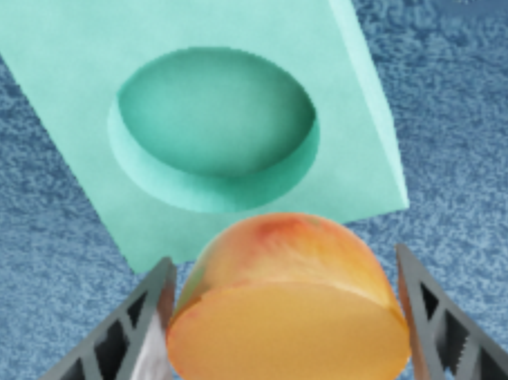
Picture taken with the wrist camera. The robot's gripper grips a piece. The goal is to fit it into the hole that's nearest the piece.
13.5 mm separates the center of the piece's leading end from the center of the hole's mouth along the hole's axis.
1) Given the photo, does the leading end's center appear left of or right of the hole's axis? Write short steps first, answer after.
Leading end at [286, 264], hole at [213, 135]
Gap along the axis ≈ 13.5 mm
Pushed straight in, it lands at [286, 209]
Its miss has a component of 75.3 px right
Scale that way ≈ 5.37 px/mm
Offset = 75.3 / 5.37 = 14.0 mm
Answer: right
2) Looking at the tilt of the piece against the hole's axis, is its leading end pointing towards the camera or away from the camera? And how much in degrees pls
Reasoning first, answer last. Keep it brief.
If it were straight, the piece would be seen about 48° from end-on
It's seen about 55° from end-on
Its back end leans 55 - 48 = 7° away from the camera, so its leading end points towards the camera
Answer: 7° towards
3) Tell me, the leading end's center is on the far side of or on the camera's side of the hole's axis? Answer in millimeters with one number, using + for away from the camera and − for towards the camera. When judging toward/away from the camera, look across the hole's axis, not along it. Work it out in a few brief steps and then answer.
Leading end at [286, 264], hole at [213, 135]
Gap along the axis ≈ 13.5 mm
Pushed straight in, it lands at [286, 209]
Its miss has a component of 71.4 px away from the camera
Scale that way ≈ 4.09 px/mm
Offset = 71.4 / 4.09 = 17.5 mm
Answer: 17.5
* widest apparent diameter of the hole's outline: 212 px
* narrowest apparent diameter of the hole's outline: 166 px
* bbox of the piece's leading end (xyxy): [199, 208, 374, 314]
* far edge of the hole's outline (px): [212, 213]
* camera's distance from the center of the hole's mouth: 15.4 cm
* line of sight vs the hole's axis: 40°
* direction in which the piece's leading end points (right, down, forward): [0.02, -0.60, 0.80]
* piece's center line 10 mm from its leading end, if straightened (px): [287, 311]
